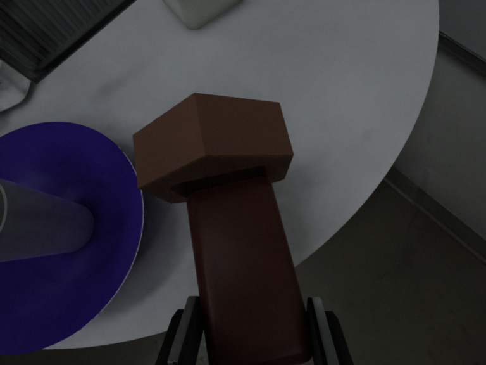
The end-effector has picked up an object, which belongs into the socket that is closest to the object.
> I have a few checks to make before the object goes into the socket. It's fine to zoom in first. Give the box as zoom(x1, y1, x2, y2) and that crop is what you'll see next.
zoom(60, 95, 330, 365)
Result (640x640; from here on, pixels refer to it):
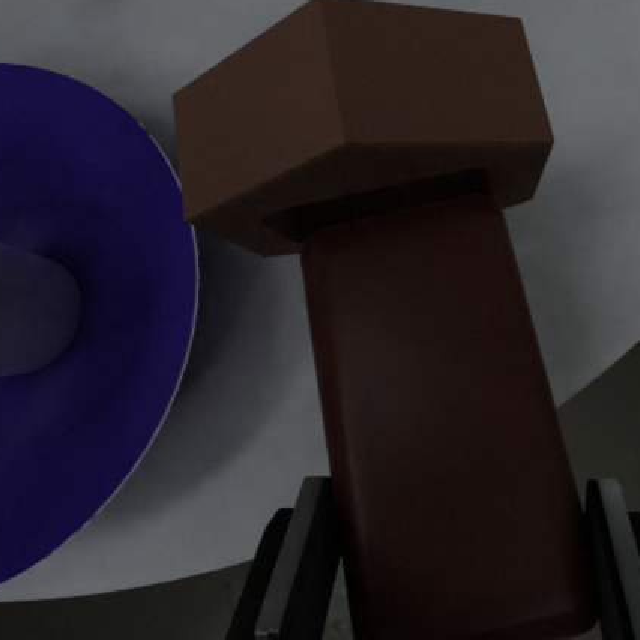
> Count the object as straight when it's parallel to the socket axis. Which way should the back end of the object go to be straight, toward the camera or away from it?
Away from the camera, by 3°.
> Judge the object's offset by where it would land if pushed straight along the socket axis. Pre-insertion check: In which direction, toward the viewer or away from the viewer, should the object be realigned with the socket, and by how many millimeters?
Toward the viewer, 5.9 mm
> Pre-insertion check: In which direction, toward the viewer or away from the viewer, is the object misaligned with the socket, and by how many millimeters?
Away from the viewer, 5.9 mm
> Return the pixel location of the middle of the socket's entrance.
x=385, y=209
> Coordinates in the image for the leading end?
x=403, y=222
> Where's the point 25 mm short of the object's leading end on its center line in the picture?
x=420, y=309
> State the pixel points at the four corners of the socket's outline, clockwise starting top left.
x=250, y=216, x=496, y=162, x=491, y=204, x=299, y=246
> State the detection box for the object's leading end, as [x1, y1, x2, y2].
[305, 186, 486, 252]
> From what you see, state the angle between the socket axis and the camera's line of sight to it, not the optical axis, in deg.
75
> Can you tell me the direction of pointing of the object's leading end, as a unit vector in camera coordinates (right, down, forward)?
[-0.20, -0.93, 0.31]
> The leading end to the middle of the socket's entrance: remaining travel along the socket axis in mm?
3.0 mm
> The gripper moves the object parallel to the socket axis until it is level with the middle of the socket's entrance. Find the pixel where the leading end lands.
x=401, y=212
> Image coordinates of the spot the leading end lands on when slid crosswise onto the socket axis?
x=387, y=220
